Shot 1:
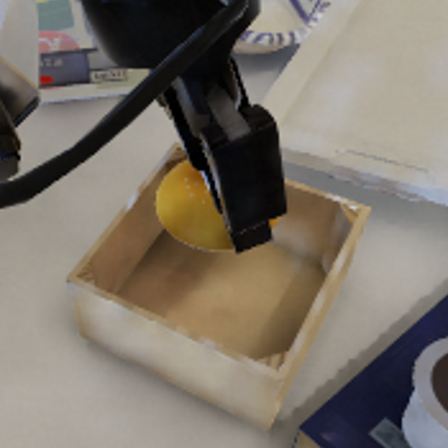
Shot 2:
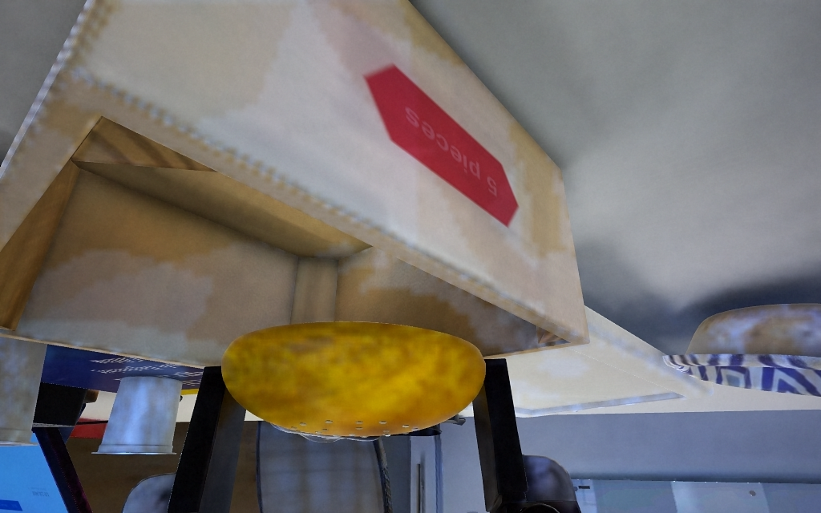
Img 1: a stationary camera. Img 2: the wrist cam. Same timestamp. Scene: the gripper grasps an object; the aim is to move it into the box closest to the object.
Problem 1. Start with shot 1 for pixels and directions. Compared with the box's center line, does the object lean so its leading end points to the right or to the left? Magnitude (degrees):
Right, 1.1°
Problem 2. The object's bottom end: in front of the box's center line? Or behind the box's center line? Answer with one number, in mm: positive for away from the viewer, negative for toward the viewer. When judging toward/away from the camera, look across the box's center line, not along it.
25.0
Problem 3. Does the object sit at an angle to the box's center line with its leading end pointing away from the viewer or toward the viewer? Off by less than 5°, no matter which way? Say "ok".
ok
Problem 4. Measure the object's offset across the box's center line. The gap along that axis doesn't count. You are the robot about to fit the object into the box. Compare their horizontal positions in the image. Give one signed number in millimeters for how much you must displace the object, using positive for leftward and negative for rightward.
-3.3 mm
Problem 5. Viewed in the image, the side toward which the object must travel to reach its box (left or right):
Right
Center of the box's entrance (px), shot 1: [220, 243]
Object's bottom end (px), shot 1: [218, 206]
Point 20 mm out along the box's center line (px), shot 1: [222, 220]
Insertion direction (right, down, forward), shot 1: [0.08, 0.58, 0.81]
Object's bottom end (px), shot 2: [358, 355]
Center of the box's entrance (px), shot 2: [272, 332]
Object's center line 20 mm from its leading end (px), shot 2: [354, 427]
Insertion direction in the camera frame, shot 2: [0.02, -0.90, 0.43]
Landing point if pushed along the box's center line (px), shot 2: [359, 341]
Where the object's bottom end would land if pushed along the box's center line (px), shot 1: [217, 211]
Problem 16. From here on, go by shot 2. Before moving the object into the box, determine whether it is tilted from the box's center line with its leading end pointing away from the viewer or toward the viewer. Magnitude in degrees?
Away, 1.0°
